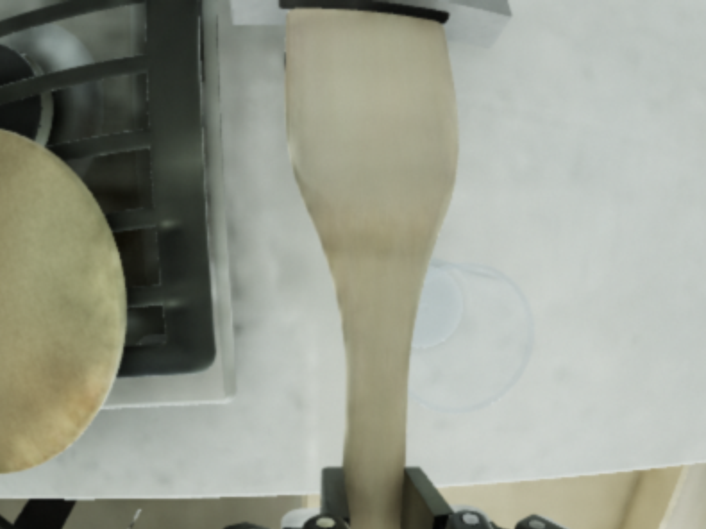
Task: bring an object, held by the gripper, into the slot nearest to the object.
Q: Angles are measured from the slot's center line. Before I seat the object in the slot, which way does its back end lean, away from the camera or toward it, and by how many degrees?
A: Away from the camera, by 7 degrees.
